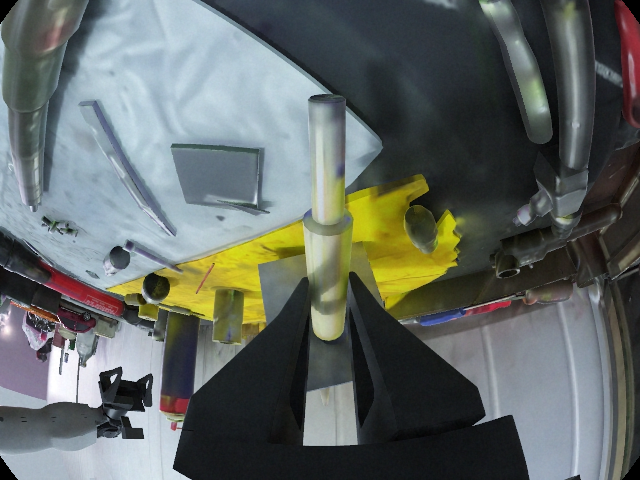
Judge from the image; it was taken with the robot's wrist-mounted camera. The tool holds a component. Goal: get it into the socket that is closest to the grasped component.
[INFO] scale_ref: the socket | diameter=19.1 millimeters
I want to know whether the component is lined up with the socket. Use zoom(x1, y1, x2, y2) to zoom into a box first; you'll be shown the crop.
zoom(280, 250, 390, 360)
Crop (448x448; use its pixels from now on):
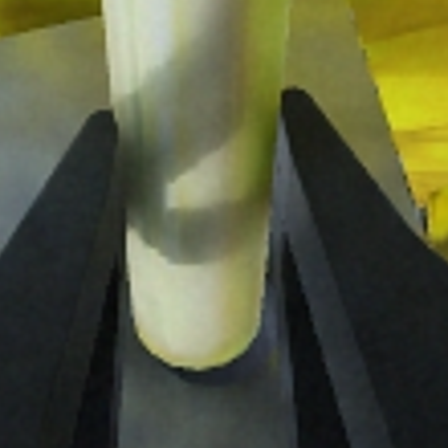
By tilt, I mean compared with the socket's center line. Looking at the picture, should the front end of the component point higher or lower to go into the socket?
higher
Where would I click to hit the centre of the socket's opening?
(212, 319)
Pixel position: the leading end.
(197, 314)
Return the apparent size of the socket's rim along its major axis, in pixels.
138 px
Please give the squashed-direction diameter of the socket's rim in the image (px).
131 px
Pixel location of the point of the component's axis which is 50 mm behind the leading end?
(197, 80)
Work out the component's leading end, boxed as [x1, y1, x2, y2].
[133, 260, 260, 371]
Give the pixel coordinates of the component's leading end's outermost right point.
(261, 313)
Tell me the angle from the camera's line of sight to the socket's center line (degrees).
9°
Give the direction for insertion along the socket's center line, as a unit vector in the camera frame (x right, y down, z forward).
[0.04, 0.48, 0.88]
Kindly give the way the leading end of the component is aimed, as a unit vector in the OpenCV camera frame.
[0.02, 0.73, 0.69]
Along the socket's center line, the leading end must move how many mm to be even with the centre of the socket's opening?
Can't tell exactly when looking along the axis: probably 0 to 8 mm. A side view would help.
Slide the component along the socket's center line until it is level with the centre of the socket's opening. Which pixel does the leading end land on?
(197, 319)
